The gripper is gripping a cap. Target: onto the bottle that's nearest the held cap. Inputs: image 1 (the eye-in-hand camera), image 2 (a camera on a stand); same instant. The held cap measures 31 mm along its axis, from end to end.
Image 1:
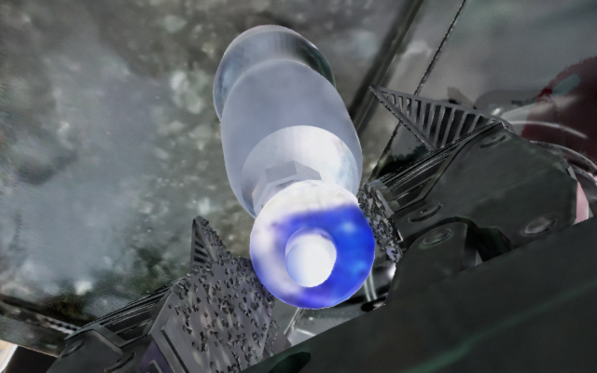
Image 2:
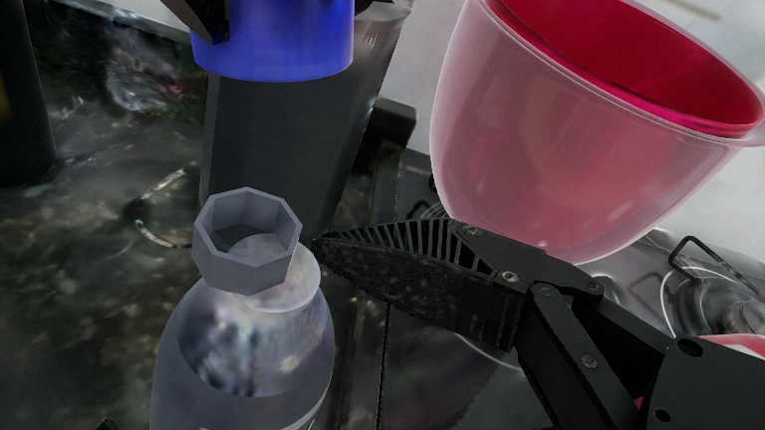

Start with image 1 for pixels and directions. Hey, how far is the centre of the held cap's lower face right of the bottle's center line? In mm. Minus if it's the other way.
3.8
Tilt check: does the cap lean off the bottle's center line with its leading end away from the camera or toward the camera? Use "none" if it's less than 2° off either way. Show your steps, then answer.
If it were straight, the cap would be seen about 28° from end-on
It's seen about 11° from end-on
Its rear end leans 28 - 11 = 17° toward the camera, so its leading end points away from the camera
=> Away
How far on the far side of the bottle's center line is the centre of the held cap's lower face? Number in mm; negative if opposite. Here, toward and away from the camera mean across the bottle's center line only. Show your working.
Image 1: leading end at [314, 237], bottle at [293, 210]
Image 2: leading end at [275, 57], bottle at [250, 224]
Let g be the gap along the axis, d the offset away from image 1's camera, and s the offset to the right in image 1
s ≈ 3.8 mm
In image 1 it looks 7.8 mm out along the axis: 0.43 g + 0.9 d - 0.02 s = 7.8
In image 2 it looks 32.6 mm out along the axis: 0.66 g - 0.64 d + 0.39 s = 32.6
Solving: g = 38.0 mm, d = -9.4 mm
=> -9.4
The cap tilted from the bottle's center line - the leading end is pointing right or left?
Right
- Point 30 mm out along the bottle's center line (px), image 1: [304, 256]
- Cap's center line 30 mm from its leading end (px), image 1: [308, 263]
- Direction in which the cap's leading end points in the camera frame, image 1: [0.06, -0.11, 0.99]
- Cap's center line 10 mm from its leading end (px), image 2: [272, 2]
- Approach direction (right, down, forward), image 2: [-0.32, 0.66, 0.68]
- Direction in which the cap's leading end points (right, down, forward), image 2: [-0.06, 0.83, 0.55]
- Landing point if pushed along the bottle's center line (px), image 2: [250, 193]
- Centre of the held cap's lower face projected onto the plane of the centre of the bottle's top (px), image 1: [298, 181]
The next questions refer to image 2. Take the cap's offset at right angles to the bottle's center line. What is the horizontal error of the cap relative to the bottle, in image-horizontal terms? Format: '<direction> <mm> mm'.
left 1.5 mm
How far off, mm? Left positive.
1.5 mm
